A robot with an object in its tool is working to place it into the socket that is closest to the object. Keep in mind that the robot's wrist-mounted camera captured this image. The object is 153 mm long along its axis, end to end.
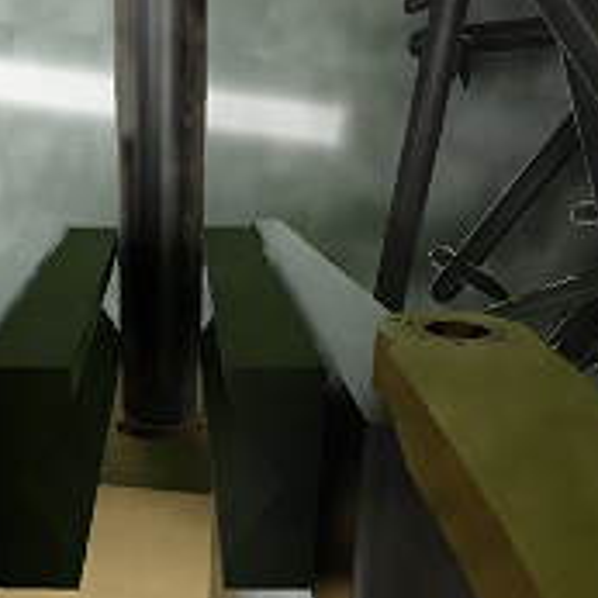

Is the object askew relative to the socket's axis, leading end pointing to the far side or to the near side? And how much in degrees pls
far side, 3.4°

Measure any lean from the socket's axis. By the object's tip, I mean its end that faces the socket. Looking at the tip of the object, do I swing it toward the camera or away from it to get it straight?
Toward

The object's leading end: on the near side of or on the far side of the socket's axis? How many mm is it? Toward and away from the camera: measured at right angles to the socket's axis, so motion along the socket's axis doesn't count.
near side, 1.5 mm

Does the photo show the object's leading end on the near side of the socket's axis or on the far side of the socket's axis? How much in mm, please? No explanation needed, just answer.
near side, 1.5 mm

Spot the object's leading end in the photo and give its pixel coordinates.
[160, 418]

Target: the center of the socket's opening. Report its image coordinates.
[159, 426]

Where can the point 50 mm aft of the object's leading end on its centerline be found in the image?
[161, 87]

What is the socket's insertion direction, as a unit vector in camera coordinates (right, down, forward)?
[0.00, 0.94, 0.35]

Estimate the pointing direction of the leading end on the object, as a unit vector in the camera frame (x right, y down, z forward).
[0.00, 0.91, 0.41]

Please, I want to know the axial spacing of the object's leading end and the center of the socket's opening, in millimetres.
2.0 mm

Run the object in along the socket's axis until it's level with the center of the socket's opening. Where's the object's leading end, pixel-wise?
[160, 430]

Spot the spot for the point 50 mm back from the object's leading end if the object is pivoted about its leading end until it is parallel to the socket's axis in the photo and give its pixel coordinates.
[162, 86]
